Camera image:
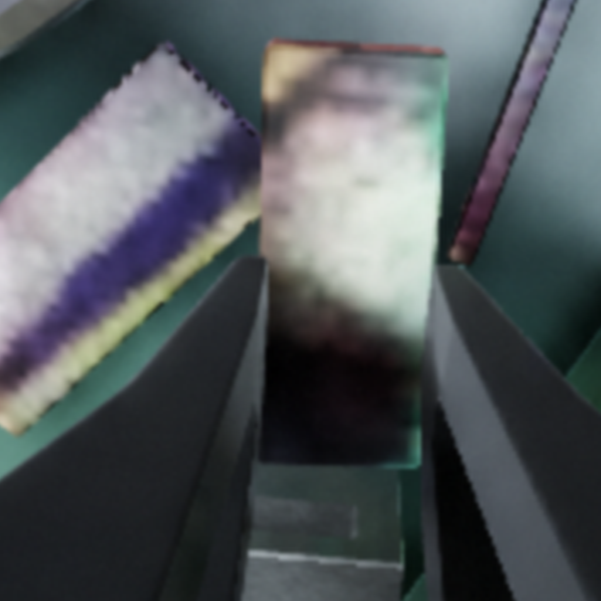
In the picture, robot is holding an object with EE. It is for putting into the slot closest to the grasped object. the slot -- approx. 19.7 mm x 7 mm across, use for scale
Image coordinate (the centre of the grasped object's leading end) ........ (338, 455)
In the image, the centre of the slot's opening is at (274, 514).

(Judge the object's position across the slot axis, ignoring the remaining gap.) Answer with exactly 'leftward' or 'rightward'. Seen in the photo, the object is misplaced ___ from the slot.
rightward
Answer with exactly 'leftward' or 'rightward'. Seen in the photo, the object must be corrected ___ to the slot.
leftward
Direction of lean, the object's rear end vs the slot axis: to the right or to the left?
Left
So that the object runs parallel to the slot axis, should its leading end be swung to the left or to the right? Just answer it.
Left
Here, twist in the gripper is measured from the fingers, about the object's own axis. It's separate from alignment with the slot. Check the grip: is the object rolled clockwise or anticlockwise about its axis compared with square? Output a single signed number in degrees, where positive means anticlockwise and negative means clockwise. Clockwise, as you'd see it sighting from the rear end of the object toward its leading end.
-1.2
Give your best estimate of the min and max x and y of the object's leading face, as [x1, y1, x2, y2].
[255, 440, 420, 471]
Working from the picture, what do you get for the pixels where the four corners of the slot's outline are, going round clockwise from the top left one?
(196, 490), (357, 505), (357, 539), (186, 524)
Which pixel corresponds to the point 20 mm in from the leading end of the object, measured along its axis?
(345, 293)
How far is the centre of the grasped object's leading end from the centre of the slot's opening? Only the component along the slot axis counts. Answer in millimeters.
9.0 mm
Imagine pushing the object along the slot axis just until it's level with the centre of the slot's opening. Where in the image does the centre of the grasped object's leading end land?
(331, 521)
